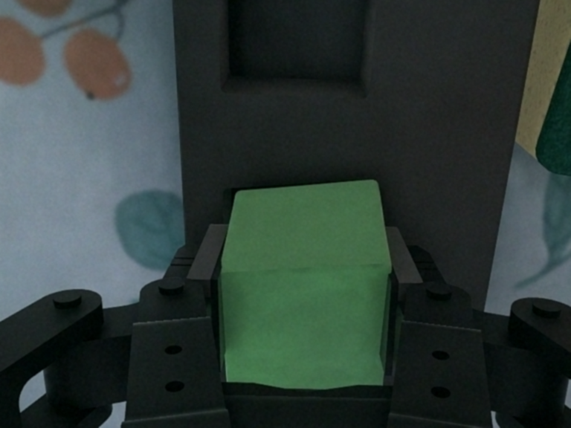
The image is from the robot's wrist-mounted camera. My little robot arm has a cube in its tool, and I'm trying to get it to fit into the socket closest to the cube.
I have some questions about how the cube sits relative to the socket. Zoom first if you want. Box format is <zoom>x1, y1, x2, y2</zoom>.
<zoom>150, 50, 470, 370</zoom>
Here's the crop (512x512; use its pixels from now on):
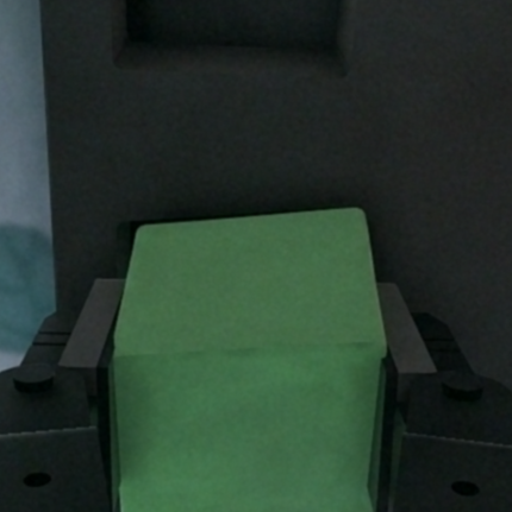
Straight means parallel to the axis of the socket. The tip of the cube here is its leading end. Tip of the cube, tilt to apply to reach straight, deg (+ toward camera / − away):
-5.8°
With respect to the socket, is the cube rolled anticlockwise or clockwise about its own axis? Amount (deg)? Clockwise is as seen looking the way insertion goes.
1.5 degrees anticlockwise
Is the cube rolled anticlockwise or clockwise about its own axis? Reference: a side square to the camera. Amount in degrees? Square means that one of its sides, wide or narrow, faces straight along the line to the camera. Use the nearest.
1.1 degrees clockwise
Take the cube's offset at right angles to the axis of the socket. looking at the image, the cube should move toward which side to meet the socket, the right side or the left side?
the left side
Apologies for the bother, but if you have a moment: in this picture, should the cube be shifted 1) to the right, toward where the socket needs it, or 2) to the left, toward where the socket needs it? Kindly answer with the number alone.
2
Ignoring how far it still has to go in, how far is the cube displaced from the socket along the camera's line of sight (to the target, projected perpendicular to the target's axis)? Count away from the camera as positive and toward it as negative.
-2.5 mm
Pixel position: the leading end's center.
[249, 302]
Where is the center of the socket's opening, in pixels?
[226, 307]
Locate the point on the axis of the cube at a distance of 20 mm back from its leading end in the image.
[249, 370]
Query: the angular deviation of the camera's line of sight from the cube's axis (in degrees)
31.9
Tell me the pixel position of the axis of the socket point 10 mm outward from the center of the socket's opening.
[225, 334]
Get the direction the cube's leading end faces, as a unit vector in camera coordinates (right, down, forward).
[0.02, -0.49, 0.87]
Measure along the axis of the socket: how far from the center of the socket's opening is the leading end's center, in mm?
3.1 mm
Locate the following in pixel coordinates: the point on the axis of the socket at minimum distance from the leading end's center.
[226, 315]
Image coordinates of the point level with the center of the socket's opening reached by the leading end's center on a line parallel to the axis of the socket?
[248, 295]
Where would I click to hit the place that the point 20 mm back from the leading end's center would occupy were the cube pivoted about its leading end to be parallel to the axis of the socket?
[251, 359]
